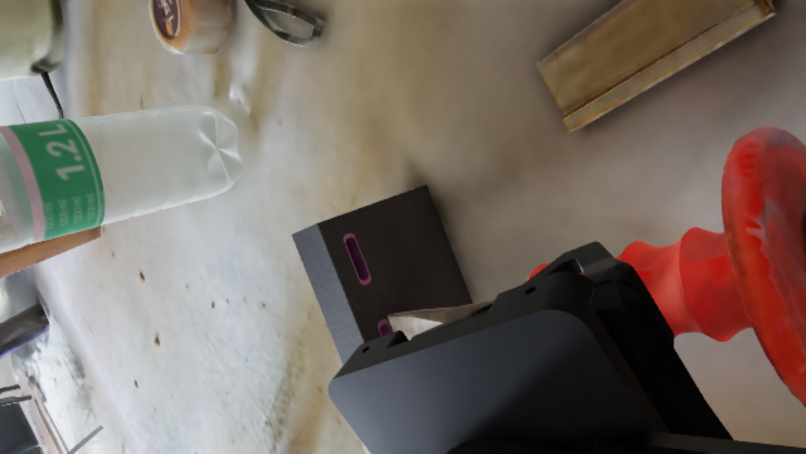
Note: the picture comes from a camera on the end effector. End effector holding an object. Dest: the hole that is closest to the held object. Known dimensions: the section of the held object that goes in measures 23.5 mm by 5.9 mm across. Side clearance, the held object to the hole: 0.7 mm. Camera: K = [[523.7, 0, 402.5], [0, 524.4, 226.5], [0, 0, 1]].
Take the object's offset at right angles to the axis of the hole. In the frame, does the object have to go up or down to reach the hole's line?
It has to go down in the frame.

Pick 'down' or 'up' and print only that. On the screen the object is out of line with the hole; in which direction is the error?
up

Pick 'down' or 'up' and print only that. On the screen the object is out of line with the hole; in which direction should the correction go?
down

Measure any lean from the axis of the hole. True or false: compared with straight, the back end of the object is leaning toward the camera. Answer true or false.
true
